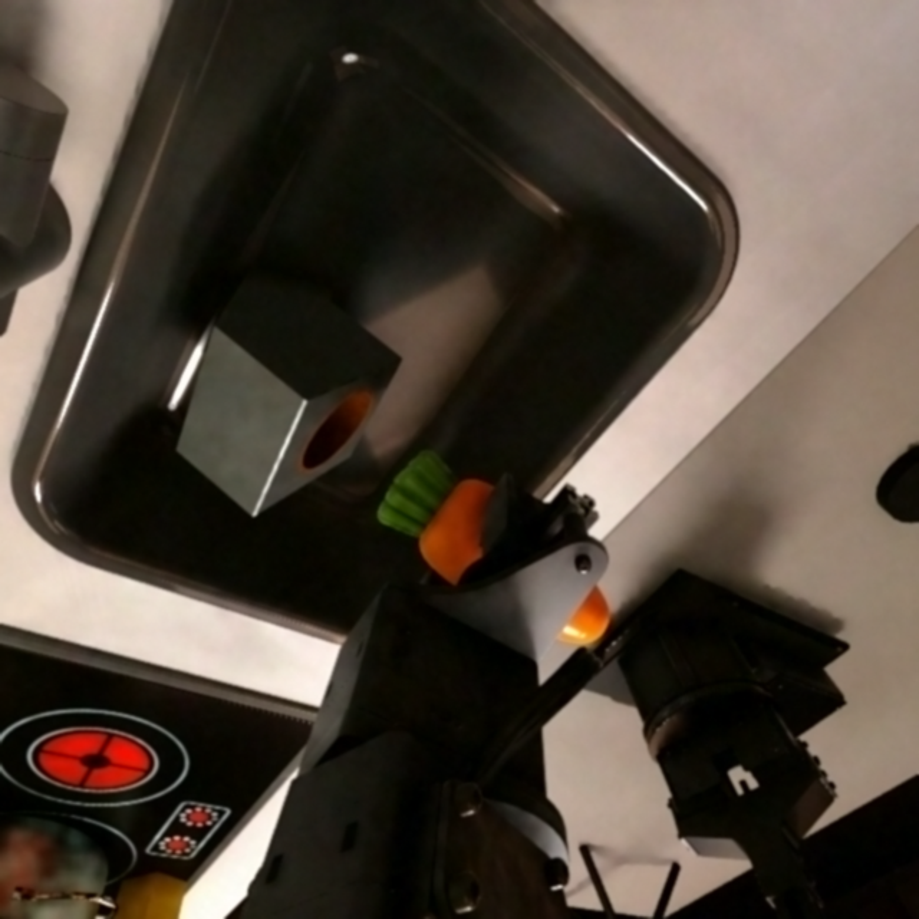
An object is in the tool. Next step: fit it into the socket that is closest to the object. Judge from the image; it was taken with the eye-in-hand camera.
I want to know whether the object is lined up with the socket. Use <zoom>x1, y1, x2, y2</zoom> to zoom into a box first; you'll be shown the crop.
<zoom>230, 250, 680, 700</zoom>
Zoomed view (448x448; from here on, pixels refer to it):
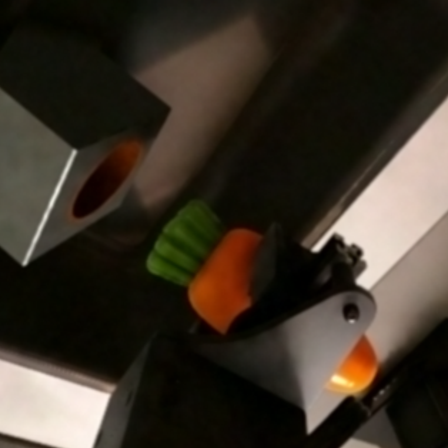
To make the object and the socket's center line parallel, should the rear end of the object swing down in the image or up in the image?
down
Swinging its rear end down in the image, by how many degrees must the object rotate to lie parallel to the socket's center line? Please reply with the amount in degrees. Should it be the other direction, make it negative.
3
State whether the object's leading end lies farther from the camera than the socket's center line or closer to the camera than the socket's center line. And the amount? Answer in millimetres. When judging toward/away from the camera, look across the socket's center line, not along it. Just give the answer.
closer, 5 mm
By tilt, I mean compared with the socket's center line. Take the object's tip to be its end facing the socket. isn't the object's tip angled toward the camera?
yes
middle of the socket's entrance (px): [107, 180]
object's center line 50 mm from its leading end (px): [275, 308]
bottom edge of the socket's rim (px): [75, 217]
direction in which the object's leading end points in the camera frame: [-0.81, -0.59, 0.05]
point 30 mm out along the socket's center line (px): [167, 230]
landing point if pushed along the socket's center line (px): [104, 177]
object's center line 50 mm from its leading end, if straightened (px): [271, 315]
